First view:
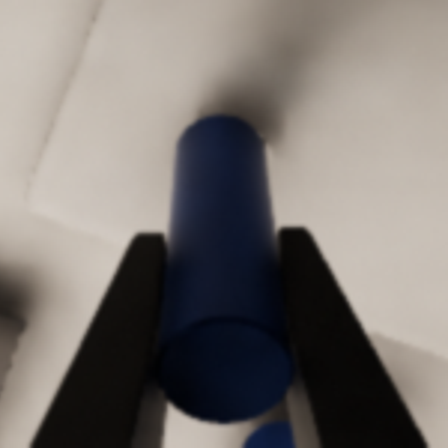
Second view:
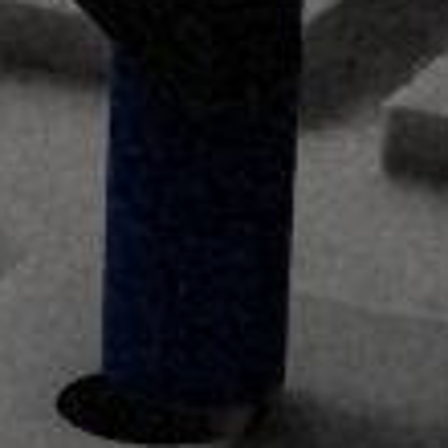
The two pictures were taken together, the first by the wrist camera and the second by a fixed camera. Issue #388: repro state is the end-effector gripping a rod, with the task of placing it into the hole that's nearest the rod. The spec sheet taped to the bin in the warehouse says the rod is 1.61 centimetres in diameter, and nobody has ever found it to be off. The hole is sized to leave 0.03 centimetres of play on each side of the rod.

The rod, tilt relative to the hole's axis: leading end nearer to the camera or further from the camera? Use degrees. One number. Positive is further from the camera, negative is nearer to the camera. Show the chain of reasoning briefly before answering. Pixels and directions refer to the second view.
If it were straight, the rod would be seen about 67° from end-on
It's seen about 67° from end-on
Its back end leans 67 - 67 = 0°
So: 0
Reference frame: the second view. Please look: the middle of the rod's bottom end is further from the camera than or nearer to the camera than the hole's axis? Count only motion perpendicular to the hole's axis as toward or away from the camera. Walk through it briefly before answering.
The second view: leading end at (192, 374), hole at (154, 405)
The first view: leading end at (220, 153), hole at (224, 161)
Let g be the gap along the axis, d the offset away from the second view's camera, and s the offset to the right in the second view
s ≈ 3.1 mm
In the second view it looks 2.8 mm out along the axis: 0.92 g + 0.39 d = 2.8
In the first view it looks -0.8 mm across the axis (right is positive): -1.0 d + 0.03 s = -0.8
Solving: g = 2.7 mm, d = 0.9 mm
So: further
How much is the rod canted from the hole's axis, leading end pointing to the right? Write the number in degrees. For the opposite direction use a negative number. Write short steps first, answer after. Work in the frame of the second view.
Leading end at (192, 374)
20 mm back along its center line: (201, 158)
If it were straight, that would be at (204, 158)
The difference has a component of 2.6 px to the left
At about 11.76 px/mm, that's 2.6 / 11.76 = 0.2 mm
Its back end leans asin(0.2 / 20) = 1° that way, so its leading end points to the right
So: +1
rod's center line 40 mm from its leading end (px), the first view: (224, 316)
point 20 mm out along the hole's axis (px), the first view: (225, 226)
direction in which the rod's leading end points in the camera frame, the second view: [-0.06, 0.91, 0.41]
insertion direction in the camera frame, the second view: [-0.07, 0.91, 0.40]
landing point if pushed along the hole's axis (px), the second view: (191, 403)
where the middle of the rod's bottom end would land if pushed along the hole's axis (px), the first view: (220, 145)
